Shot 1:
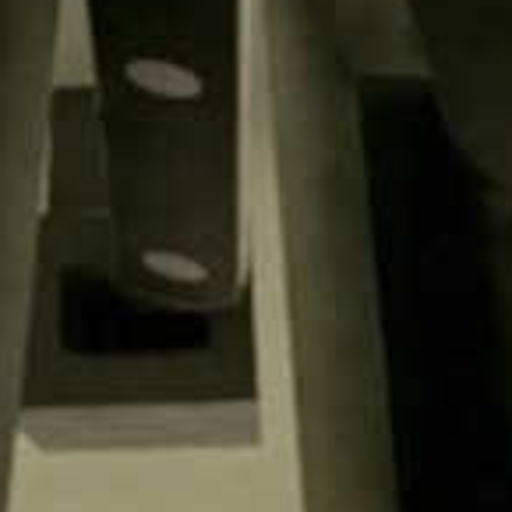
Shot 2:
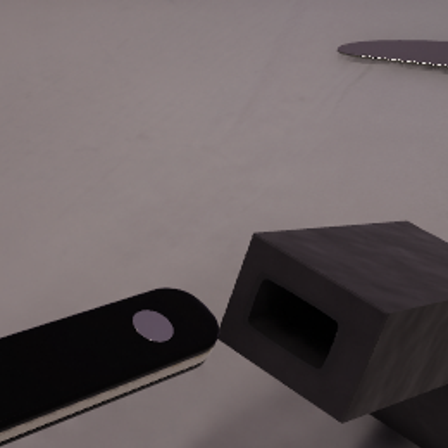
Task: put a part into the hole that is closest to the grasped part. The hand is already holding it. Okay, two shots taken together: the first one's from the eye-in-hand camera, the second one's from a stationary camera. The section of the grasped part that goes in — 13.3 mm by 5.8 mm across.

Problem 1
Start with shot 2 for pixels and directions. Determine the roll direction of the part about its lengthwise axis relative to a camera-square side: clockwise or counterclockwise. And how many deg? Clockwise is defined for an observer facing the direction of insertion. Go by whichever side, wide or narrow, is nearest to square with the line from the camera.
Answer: 31.4° counterclockwise

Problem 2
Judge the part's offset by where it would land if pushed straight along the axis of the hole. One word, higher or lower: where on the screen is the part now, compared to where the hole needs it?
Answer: higher

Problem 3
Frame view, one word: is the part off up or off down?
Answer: up

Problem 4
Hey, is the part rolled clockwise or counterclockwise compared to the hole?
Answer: clockwise

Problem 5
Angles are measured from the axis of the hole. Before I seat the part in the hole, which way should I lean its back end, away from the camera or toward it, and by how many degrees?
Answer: Toward the camera, by 7.2 degrees.

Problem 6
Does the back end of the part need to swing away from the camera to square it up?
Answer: No

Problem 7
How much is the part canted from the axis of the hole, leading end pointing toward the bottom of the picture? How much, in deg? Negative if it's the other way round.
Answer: -6.7

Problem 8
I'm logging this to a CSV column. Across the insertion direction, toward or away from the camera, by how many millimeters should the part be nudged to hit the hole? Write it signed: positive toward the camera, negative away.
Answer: 5.0

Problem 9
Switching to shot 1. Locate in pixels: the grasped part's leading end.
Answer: (182,279)

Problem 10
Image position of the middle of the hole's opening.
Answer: (133,306)

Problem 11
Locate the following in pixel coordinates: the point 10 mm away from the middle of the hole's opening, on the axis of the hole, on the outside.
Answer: (128,293)

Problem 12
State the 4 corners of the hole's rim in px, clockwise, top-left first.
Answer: (58,265), (207,259), (211,349), (59,354)

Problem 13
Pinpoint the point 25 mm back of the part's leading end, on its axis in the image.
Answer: (179,192)

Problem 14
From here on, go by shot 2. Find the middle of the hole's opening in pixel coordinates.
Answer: (291,323)

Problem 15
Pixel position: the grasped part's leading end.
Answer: (204,318)

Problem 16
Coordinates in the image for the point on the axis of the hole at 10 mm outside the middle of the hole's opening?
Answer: (256,330)

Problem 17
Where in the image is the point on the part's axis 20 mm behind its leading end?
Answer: (107,352)

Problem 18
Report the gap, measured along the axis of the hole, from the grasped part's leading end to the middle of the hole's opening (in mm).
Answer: 16.1

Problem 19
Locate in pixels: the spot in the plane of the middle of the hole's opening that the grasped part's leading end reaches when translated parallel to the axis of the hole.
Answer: (264,307)

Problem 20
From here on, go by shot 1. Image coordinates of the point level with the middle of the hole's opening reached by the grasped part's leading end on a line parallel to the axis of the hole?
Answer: (188,301)
